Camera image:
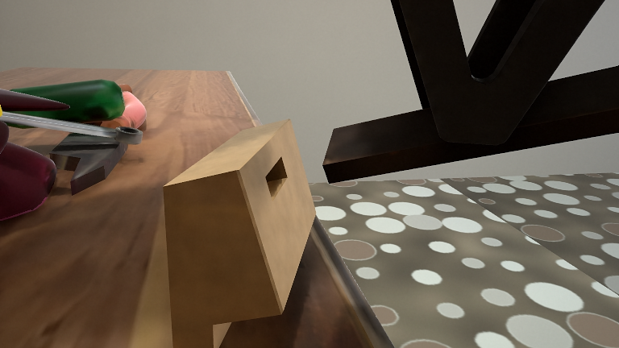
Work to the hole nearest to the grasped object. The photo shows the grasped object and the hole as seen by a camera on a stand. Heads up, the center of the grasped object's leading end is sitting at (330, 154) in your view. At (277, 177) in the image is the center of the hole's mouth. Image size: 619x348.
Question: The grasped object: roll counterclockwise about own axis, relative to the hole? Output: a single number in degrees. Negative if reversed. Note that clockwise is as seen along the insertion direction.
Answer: 15
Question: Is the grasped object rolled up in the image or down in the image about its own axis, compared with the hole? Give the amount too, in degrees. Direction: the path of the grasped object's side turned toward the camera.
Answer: Down, 15°
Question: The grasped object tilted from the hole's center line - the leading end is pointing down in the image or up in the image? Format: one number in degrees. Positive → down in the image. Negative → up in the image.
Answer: -1
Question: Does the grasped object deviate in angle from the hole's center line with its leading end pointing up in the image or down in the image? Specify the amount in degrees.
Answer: Up, 1°
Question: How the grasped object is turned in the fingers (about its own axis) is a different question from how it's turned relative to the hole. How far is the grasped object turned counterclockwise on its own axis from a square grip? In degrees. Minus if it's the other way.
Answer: 12
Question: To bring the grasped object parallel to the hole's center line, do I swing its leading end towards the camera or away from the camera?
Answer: Towards
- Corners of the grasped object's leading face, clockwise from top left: (331, 129), (337, 146), (328, 183), (322, 165)
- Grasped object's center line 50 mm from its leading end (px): (520, 117)
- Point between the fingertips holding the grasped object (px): (459, 130)
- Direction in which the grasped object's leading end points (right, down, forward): [-0.94, 0.18, 0.30]
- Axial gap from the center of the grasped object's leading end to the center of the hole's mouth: 16.9 mm
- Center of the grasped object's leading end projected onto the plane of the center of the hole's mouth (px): (274, 167)
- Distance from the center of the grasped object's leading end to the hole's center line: 3.2 mm
